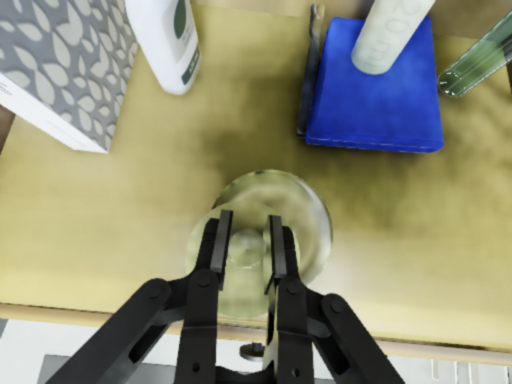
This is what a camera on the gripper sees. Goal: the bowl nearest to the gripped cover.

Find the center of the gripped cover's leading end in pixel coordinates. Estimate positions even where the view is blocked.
(244, 254)
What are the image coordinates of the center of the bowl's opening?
(269, 229)
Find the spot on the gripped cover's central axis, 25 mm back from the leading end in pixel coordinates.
(246, 248)
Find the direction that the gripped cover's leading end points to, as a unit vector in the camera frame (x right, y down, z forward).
[-0.11, 0.37, 0.92]
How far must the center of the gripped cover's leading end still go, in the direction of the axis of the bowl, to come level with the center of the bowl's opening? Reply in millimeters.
Can't tell exactly from nearly end-on: probably 0 to 12 mm. A look from the side would help.
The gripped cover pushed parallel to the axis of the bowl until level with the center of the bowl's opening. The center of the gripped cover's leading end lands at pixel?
(244, 254)
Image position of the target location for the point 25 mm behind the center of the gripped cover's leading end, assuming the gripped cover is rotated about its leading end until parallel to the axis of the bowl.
(243, 254)
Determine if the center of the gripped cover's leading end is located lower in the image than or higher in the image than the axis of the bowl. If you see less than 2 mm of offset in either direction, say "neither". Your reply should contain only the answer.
lower
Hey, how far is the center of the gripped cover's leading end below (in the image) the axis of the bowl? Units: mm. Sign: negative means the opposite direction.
+17
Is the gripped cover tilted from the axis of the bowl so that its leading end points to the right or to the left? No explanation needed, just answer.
left
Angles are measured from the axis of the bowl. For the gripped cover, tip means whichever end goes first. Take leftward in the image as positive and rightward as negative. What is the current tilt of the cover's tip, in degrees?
3°
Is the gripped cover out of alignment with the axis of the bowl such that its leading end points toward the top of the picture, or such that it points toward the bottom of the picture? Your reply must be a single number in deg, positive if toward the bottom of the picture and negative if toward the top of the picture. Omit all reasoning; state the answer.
+7
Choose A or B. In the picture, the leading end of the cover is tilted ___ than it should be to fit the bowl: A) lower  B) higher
A
